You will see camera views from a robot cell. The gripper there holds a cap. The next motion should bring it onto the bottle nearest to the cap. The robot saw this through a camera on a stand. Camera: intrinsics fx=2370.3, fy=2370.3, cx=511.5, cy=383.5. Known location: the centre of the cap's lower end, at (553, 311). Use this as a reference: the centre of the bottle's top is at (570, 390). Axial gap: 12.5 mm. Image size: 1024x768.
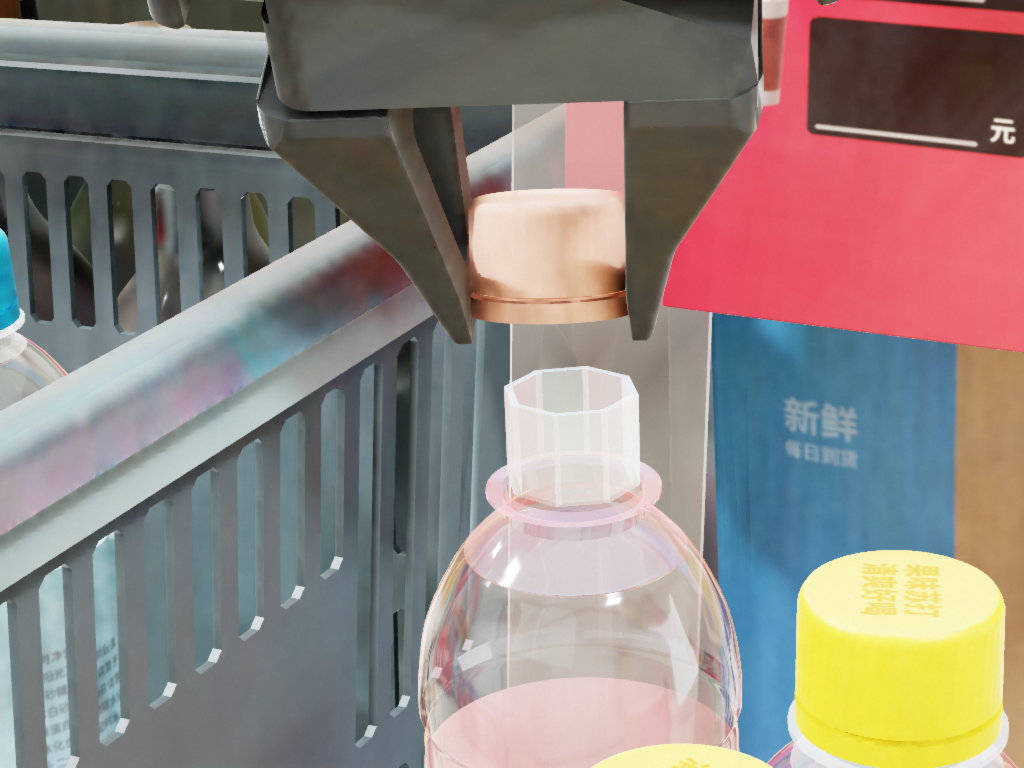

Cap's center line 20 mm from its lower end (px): (549, 198)
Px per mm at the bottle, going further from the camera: 2.1
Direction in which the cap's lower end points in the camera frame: [0.03, 0.98, 0.18]
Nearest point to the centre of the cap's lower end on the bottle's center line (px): (568, 323)
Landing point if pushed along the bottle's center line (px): (555, 377)
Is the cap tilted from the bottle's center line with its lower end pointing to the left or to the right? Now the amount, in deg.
0°
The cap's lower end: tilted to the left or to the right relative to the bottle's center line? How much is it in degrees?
0°
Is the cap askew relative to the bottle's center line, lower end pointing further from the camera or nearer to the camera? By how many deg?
Nearer, 11°
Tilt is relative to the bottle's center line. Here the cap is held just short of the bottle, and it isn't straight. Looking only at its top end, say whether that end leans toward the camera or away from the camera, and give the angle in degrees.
Away from the camera, 11°
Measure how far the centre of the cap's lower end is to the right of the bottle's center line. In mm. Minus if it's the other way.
-2.7
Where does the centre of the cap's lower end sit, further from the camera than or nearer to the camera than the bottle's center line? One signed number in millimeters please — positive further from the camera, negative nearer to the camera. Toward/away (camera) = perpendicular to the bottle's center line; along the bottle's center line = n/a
6.8
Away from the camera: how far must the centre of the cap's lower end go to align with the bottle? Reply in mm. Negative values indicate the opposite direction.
-6.8
